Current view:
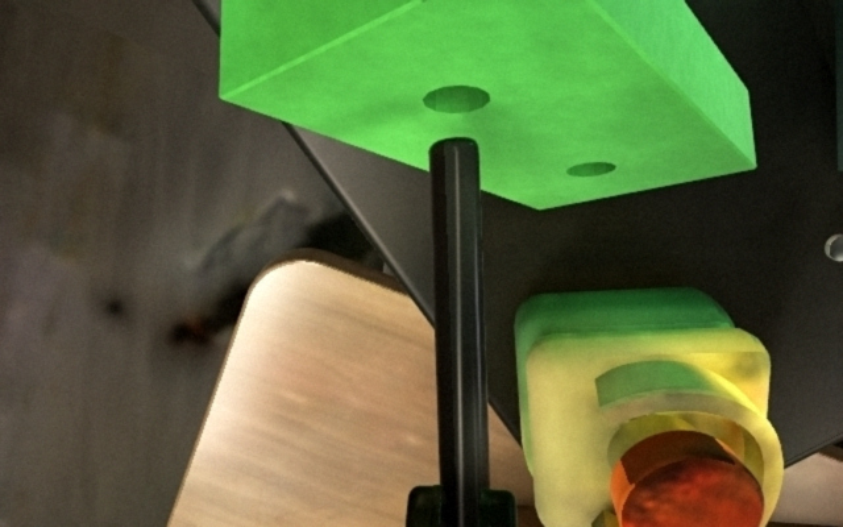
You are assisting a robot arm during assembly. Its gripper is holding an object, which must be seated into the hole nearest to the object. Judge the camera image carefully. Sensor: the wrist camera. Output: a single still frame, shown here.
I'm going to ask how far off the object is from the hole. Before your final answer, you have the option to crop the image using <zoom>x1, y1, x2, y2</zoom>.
<zoom>290, 40, 600, 350</zoom>
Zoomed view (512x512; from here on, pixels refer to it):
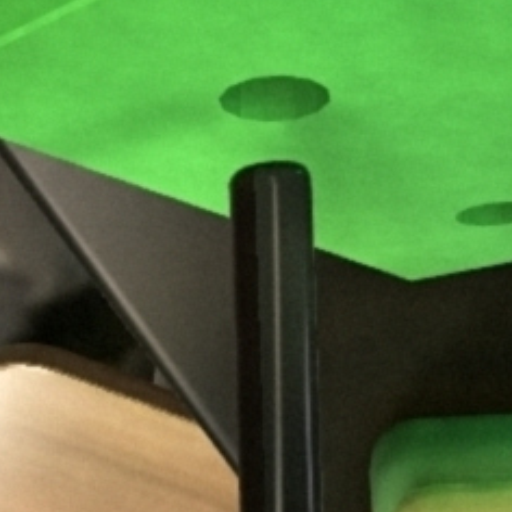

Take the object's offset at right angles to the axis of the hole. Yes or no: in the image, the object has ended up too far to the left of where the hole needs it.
Yes

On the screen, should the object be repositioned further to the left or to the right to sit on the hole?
It should be repositioned further to the right.

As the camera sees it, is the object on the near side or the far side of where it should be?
the near side

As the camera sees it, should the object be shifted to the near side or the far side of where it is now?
the far side

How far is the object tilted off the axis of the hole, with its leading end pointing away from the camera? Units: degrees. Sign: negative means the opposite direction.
-9

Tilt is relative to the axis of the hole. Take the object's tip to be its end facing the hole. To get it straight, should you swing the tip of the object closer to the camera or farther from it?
farther
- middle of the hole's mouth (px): [274, 99]
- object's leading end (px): [270, 164]
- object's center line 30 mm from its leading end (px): [279, 421]
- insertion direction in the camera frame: [-0.03, -0.99, 0.15]
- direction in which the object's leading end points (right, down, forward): [-0.04, -1.00, -0.01]
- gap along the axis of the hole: 9 mm
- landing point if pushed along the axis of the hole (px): [267, 89]
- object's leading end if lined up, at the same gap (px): [277, 172]
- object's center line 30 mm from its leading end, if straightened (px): [279, 421]
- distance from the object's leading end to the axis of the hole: 3 mm
